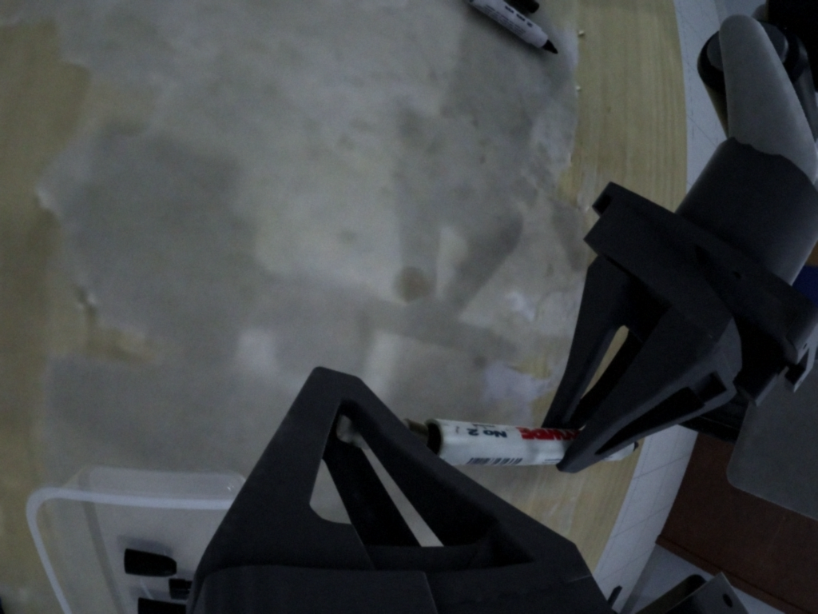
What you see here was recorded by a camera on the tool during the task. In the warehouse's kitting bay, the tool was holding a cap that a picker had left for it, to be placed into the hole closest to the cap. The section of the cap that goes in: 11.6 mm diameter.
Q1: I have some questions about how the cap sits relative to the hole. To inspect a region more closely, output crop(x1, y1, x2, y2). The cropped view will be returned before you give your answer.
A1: crop(310, 330, 490, 510)
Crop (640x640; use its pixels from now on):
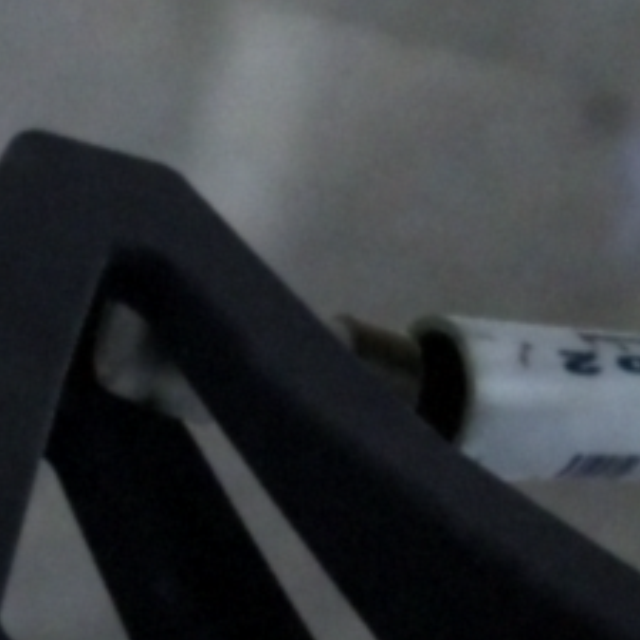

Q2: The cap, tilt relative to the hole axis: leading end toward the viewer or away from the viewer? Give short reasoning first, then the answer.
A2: If it were straight, the cap would be seen about 58° from end-on
It's seen about 63° from end-on
Its back end leans 63 - 58 = 5° away from the viewer, so its leading end points toward the viewer
Answer: Toward

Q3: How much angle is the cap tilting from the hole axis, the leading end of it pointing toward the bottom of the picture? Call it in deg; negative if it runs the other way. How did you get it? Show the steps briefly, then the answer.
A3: Leading end at (388, 396)
20 mm back along its center line: (175, 328)
If it were straight, that would be at (174, 376)
The difference has a component of 47.8 px toward the top of the picture
At about 12.35 px/mm, that's 47.8 / 12.35 = 3.9 mm
Its back end leans asin(3.9 / 20) = 11° that way, so its leading end points toward the bottom of the picture
Answer: 11

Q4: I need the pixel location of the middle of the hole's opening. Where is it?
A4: (425, 395)

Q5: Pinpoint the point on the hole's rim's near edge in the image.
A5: (465, 398)

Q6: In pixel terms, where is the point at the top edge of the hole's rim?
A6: (430, 327)

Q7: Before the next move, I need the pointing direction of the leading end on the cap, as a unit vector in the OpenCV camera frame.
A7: [0.86, 0.39, 0.31]

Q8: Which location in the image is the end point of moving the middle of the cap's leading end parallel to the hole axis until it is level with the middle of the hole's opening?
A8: (427, 399)

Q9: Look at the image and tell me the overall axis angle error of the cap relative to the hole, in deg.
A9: 12
